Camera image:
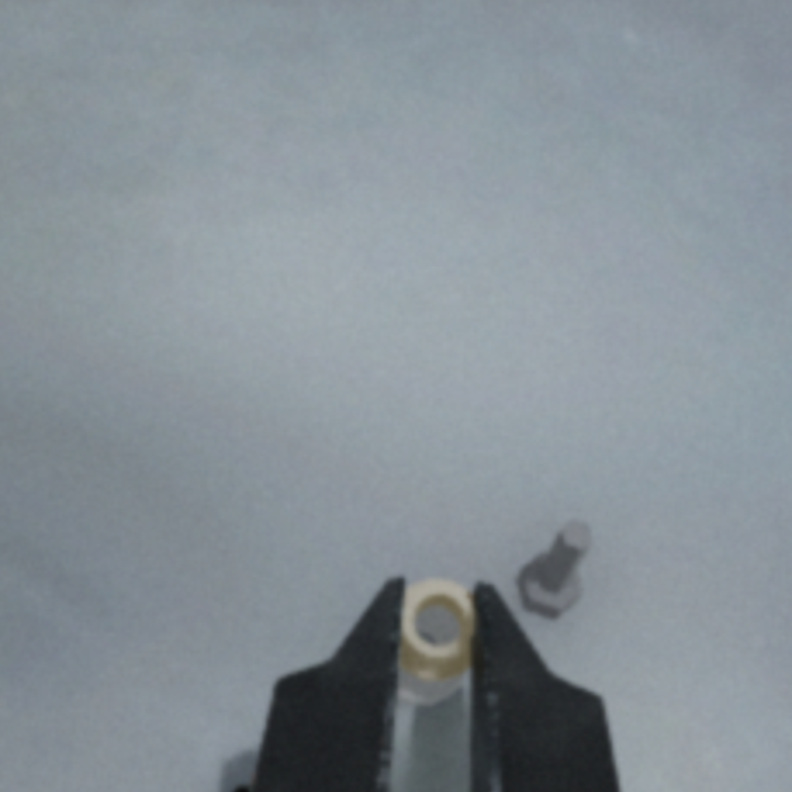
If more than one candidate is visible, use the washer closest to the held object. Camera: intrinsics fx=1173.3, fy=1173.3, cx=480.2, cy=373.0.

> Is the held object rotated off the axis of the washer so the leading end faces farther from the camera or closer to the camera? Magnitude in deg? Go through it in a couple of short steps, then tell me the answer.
If it were straight, the held object would be seen about 25° from end-on
It's seen about 9° from end-on
Its top leans 25 - 9 = 16° closer to the camera, so its leading end points farther from the camera
Final answer: Farther, 16°
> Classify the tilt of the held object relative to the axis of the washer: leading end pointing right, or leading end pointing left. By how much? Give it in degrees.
Right, 1°
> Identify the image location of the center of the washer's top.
(418, 647)
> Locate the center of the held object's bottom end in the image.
(435, 630)
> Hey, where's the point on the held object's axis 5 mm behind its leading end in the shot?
(437, 624)
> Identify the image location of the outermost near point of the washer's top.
(399, 697)
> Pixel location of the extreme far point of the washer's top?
(436, 600)
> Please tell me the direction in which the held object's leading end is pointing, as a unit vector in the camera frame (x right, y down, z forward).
[-0.08, 0.36, 0.93]
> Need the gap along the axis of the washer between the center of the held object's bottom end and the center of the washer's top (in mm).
7.0 mm
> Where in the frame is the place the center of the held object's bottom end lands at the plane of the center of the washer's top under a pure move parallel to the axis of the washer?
(428, 649)
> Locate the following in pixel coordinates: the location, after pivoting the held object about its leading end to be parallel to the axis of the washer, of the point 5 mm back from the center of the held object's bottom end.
(441, 615)
